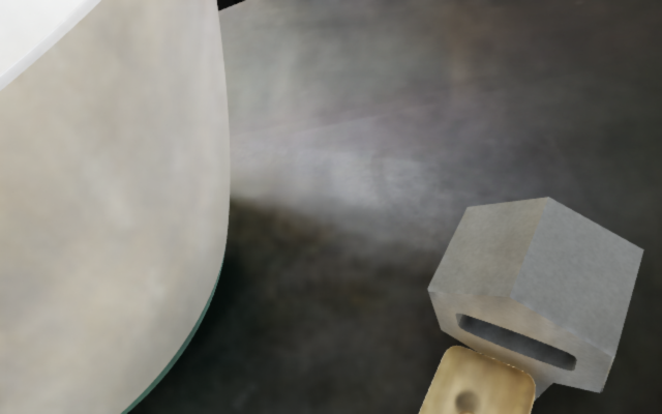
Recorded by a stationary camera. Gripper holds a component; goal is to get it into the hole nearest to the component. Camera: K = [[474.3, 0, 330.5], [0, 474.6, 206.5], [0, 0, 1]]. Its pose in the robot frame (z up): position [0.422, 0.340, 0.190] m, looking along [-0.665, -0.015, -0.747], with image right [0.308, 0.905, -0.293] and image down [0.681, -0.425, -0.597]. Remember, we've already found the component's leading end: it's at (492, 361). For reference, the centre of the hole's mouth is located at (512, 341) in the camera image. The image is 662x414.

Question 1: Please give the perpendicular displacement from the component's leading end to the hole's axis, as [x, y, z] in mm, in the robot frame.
[4.1, 3.5, 17.7]

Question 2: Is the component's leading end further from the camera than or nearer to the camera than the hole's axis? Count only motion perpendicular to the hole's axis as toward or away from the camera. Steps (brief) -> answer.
Leading end at (492, 361), hole at (512, 341)
Gap along the axis ≈ 1.0 mm
Pushed straight in, it lands at (493, 357)
Its miss has a component of 22.9 px further from the camera
Scale that way ≈ 1.26 px/mm
Offset = 22.9 / 1.26 = 18.2 mm
So: further

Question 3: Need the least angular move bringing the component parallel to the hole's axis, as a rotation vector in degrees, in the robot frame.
[0, 0, -1]

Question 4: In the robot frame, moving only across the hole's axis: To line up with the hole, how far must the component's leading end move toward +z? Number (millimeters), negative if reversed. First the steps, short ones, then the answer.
Move to the right ≈ 2.8 mm, along [0.76, 0.64, -0.14]
Move further from the camera ≈ -18.3 mm, along [-0.11, -0.09, -0.99]
z: 2.8 × -0.14 + -18.3 × -0.99 = 17.7 mm
So: +17.7

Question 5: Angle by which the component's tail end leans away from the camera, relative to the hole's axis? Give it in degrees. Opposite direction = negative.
+1

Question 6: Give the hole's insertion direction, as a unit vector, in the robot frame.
[-0.65, 0.76, 0.00]

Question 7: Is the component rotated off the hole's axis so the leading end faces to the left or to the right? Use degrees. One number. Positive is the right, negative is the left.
-1
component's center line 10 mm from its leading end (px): (480, 394)
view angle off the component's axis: 73 degrees
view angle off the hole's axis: 69 degrees
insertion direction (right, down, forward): [0.49, -0.76, 0.42]
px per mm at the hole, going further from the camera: 1.4
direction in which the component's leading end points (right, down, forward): [0.48, -0.77, 0.42]
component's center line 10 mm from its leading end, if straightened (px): (479, 394)
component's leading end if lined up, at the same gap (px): (511, 344)
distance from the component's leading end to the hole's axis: 18.5 mm
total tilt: 1 degree
